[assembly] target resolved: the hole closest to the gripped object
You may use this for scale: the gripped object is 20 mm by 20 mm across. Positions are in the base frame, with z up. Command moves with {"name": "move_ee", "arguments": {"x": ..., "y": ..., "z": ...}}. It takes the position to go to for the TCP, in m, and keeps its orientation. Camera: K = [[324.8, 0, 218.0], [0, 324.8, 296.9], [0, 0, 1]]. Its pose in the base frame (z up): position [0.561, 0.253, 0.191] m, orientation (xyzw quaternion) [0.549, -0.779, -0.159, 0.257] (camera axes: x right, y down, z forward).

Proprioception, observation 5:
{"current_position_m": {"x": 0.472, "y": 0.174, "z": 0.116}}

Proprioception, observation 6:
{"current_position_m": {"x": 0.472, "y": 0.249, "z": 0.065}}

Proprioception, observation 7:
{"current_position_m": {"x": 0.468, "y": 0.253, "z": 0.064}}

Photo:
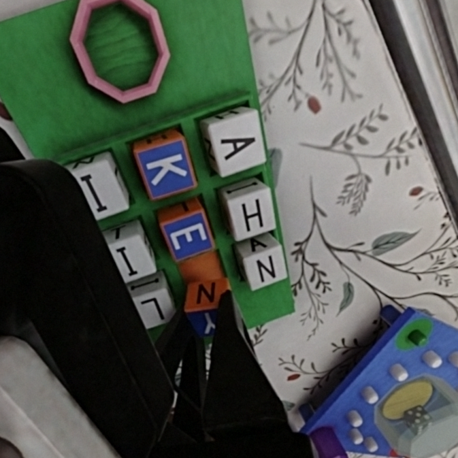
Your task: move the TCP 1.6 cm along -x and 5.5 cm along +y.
{"name": "move_ee", "arguments": {"x": 0.452, "y": 0.308, "z": 0.064}}

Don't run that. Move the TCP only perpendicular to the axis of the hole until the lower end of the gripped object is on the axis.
{"name": "move_ee", "arguments": {"x": 0.472, "y": 0.254, "z": 0.064}}
